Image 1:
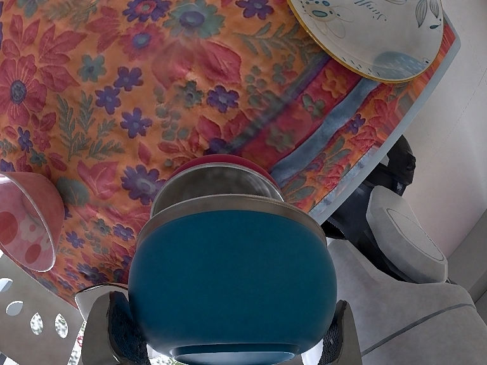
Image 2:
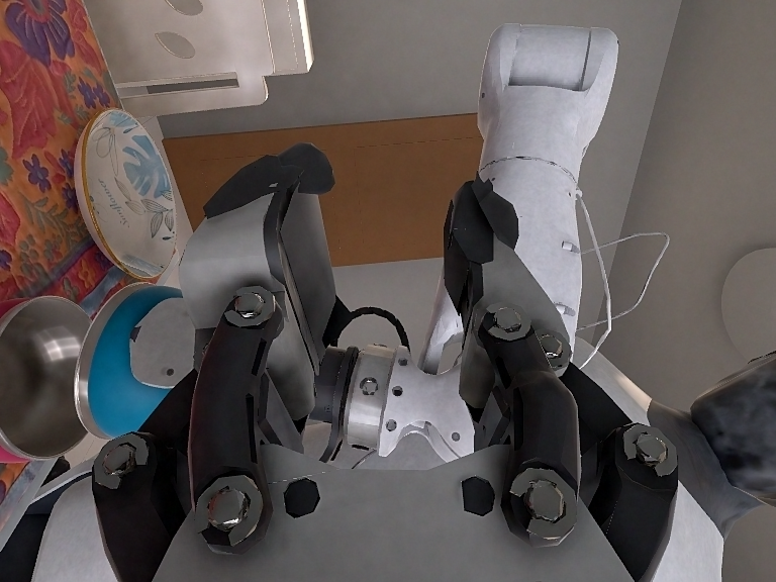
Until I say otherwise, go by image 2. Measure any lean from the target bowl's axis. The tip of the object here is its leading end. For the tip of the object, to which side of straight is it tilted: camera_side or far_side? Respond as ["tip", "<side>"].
["tip", "far_side"]

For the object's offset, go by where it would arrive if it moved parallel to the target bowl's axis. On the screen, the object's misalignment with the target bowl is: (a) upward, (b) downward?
(a) upward

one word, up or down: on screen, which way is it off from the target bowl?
up

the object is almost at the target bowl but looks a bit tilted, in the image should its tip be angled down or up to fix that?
its tip should be angled down.

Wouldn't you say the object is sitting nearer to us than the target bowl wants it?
No

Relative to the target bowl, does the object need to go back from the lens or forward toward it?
Forward toward the lens, 10.6 mm.

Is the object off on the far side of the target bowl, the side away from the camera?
Yes
